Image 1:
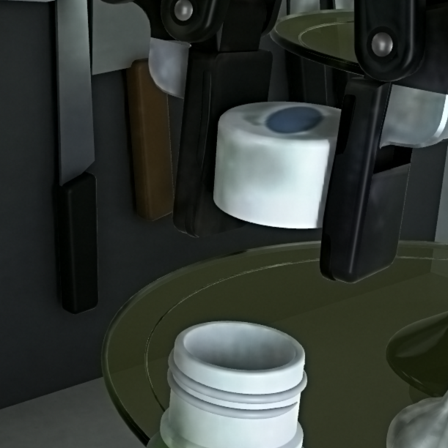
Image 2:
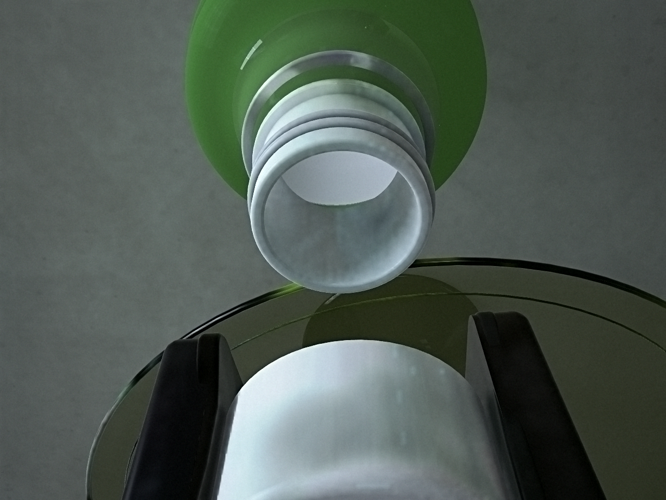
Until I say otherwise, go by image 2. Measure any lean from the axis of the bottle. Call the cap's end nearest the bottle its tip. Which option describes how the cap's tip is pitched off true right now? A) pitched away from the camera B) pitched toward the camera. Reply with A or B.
A
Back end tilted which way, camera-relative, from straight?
Toward the camera.
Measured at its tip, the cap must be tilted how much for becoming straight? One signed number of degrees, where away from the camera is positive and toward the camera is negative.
-3.9°
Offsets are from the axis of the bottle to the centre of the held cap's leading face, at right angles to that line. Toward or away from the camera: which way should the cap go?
Toward the camera
